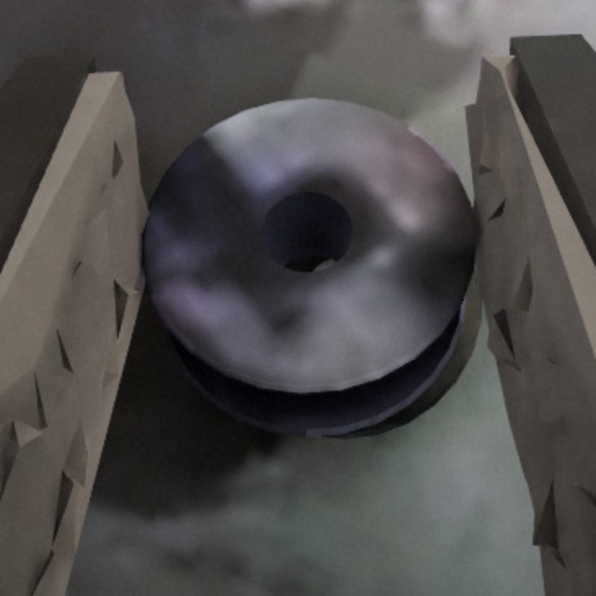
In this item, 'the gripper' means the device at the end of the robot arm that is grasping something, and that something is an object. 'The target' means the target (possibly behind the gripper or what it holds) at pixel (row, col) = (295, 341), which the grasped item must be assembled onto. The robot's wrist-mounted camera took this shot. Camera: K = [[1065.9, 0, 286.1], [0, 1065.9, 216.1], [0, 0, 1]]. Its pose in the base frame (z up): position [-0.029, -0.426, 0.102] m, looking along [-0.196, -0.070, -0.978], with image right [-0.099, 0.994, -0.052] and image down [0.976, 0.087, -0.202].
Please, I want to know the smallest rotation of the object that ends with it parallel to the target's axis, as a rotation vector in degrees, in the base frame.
[-2, 18, 0]
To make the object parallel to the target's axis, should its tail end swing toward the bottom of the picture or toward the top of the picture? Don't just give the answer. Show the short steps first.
Lower end at (312, 291)
10 mm back along its center line: (306, 223)
If it were straight, that would be at (307, 270)
The difference has a component of 48.4 px toward the top of the picture
At about 15.42 px/mm, that's 48.4 / 15.42 = 3.1 mm
Its tail end leans asin(3.1 / 10) = 18° that way, so its lower end points toward the bottom of the picture
So: Down
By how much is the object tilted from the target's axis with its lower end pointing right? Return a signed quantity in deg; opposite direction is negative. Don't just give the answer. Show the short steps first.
Lower end at (312, 291)
10 mm back along its center line: (306, 223)
If it were straight, that would be at (307, 270)
The difference has a component of 1.6 px left
At about 15.64 px/mm, that's 1.6 / 15.64 = 0.1 mm
Its tail end leans asin(0.1 / 10) = 1° that way, so its lower end points right
So: 1
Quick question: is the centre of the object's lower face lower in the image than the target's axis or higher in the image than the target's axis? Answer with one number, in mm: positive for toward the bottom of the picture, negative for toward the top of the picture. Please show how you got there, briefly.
Lower end at (312, 291), target at (341, 295)
Gap along the axis ≈ 6.1 mm
Pushed straight on, it lands at (314, 302)
Its miss has a component of 6.6 px toward the bottom of the picture
Scale that way ≈ 12.73 px/mm
Offset = 6.6 / 12.73 = 0.5 mm
So: 0.5
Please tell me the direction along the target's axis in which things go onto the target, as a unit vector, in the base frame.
[0.00, 0.00, -1.00]
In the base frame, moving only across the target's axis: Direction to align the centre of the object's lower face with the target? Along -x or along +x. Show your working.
Move right ≈ 2.1 mm, along [-0.10, 1.00, 0.00]
Move toward the bottom of the picture ≈ -0.5 mm, along [1.00, 0.10, 0.00]
x: 2.1 × -0.1 + -0.5 × 1.0 = -0.7 mm
So: -x
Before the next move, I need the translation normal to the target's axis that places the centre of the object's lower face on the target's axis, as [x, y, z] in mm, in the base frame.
[-0.7, 2.1, 0.0]
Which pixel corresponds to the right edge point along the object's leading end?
(465, 289)
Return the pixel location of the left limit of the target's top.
(201, 296)
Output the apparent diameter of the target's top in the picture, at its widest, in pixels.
282 px
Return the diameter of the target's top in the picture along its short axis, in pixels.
275 px
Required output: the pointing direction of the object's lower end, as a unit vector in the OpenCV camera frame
[0.06, 0.50, 0.86]
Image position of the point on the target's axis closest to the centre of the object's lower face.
(341, 284)
